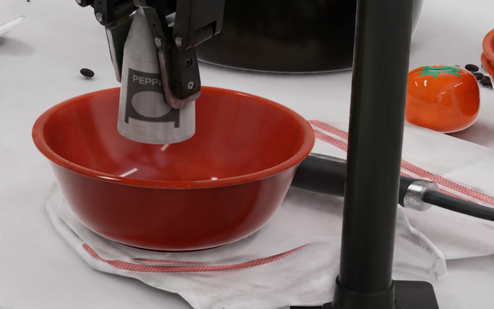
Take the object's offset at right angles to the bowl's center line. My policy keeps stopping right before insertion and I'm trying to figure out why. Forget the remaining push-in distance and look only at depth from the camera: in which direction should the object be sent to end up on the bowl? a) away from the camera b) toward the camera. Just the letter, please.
a
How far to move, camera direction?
11.4 mm away from the camera.
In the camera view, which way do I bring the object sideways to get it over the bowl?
To the right
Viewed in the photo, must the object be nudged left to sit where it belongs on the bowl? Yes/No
No
